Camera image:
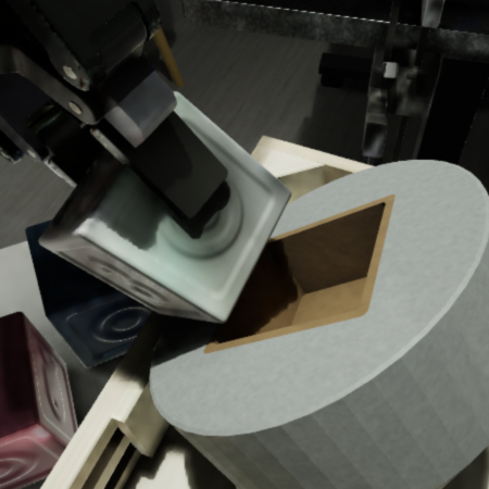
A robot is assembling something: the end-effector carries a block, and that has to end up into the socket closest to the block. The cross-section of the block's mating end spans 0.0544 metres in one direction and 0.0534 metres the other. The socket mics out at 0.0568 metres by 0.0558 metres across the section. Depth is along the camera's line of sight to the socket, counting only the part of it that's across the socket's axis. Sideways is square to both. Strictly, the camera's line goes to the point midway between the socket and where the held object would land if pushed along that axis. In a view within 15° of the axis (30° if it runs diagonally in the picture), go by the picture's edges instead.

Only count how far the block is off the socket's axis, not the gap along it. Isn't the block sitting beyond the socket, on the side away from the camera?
Yes
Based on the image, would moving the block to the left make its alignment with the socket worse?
Yes
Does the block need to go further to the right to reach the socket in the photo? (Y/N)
Y
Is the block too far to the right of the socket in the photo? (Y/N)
N
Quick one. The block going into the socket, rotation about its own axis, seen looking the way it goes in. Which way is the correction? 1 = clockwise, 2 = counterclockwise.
2
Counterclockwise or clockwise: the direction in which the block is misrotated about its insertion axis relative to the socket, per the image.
clockwise
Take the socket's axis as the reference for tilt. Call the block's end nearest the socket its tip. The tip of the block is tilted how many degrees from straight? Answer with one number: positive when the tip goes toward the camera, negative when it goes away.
-4.7°
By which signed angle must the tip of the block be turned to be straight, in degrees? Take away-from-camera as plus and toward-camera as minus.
-4.7°
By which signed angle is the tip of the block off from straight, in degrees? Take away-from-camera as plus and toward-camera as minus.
+4.7°
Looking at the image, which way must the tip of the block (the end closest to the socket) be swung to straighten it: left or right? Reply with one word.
left
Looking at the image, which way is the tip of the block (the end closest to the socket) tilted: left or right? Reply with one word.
right
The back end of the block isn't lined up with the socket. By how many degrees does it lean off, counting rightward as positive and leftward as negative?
-15.1°
